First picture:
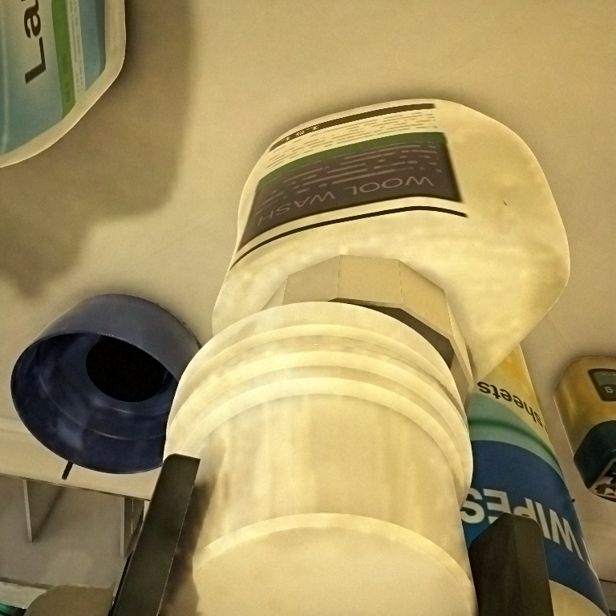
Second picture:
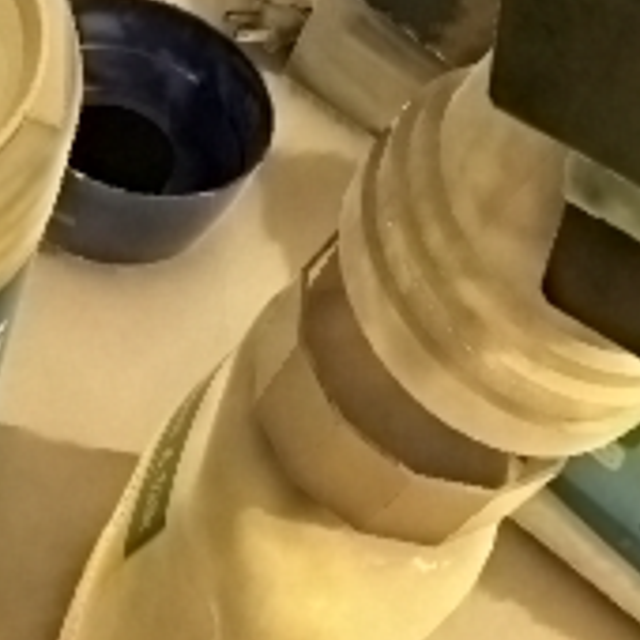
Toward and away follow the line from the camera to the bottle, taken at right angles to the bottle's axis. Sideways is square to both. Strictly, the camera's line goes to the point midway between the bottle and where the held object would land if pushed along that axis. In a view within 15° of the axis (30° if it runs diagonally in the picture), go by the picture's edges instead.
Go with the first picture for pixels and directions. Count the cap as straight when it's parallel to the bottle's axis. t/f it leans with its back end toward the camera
true

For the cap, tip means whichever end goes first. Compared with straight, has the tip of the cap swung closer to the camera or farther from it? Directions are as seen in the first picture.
farther

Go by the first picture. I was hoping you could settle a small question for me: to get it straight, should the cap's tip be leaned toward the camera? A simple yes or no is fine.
Yes

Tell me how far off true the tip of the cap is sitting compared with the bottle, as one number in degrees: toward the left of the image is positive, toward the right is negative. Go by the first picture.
4°

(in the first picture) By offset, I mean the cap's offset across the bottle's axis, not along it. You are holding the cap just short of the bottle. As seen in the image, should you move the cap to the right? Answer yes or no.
Yes

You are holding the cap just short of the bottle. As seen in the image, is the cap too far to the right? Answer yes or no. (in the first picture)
No

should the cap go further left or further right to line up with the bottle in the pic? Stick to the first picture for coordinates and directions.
further right

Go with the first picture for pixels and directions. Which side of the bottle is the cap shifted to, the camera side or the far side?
The camera side, 2 mm.

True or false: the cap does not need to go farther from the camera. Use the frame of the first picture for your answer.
False

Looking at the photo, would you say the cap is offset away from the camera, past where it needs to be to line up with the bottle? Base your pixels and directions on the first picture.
No
